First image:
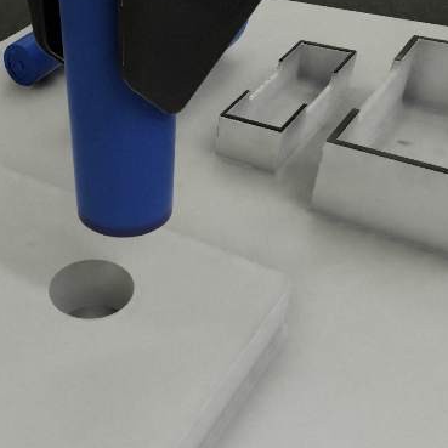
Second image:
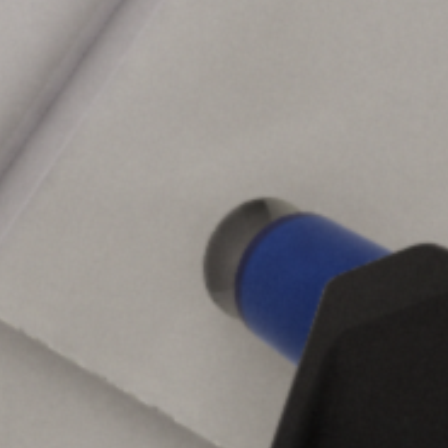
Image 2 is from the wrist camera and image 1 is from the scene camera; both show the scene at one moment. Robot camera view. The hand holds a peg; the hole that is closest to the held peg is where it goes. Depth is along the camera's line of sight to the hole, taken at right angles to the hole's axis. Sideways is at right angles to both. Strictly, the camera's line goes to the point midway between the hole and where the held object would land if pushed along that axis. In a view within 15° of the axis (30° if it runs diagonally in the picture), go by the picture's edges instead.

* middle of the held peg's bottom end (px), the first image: [124, 210]
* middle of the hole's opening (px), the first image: [91, 287]
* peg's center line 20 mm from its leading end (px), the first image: [122, 98]
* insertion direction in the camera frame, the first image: [0.08, 0.71, 0.70]
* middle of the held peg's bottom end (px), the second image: [294, 278]
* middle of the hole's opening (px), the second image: [262, 260]
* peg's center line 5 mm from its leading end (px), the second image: [315, 291]
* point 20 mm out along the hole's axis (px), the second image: [336, 302]
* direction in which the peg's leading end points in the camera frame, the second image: [-0.47, -0.22, 0.86]
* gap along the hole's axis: 0.0218 m
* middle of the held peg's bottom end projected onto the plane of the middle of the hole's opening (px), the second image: [215, 233]
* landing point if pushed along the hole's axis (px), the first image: [127, 301]
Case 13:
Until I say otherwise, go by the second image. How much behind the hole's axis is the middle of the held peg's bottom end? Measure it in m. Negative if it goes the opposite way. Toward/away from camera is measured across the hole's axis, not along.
-0.0082
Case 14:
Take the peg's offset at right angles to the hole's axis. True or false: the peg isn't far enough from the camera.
True
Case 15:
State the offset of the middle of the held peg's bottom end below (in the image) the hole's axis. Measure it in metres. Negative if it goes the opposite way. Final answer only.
0.0000
